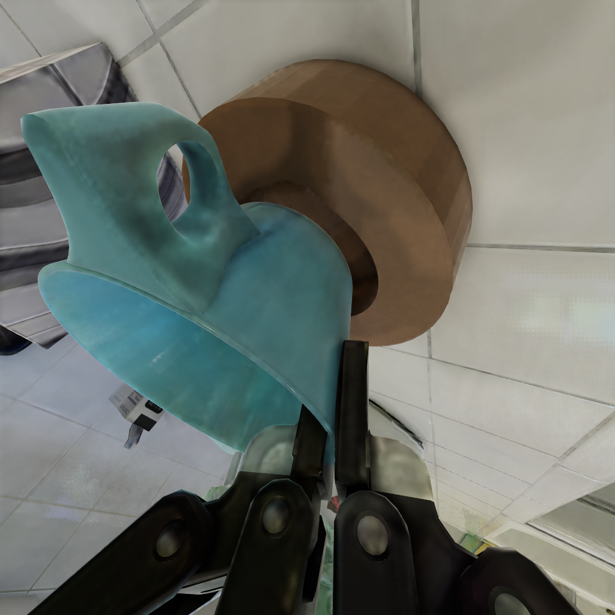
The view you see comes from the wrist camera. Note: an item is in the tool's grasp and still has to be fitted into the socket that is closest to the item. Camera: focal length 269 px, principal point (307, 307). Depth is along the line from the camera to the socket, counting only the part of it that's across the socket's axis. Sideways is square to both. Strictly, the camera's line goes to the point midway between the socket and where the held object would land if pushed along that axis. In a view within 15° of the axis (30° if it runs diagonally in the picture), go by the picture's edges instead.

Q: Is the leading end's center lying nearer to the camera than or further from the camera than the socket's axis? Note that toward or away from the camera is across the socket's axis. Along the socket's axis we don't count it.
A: Nearer

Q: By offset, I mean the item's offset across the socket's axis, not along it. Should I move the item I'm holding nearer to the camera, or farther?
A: I should move it farther.

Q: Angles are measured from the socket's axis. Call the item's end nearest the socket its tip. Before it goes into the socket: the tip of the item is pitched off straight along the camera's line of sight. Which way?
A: Away from the lens

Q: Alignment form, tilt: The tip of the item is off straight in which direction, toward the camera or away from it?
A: The tip is off straight by 11° away from the camera.
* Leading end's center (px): (283, 271)
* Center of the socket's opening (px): (299, 264)
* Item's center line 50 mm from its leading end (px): (219, 355)
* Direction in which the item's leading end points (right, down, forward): [0.39, -0.67, 0.63]
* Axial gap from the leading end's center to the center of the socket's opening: 0.0121 m
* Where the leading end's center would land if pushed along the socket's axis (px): (296, 254)
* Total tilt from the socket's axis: 11°
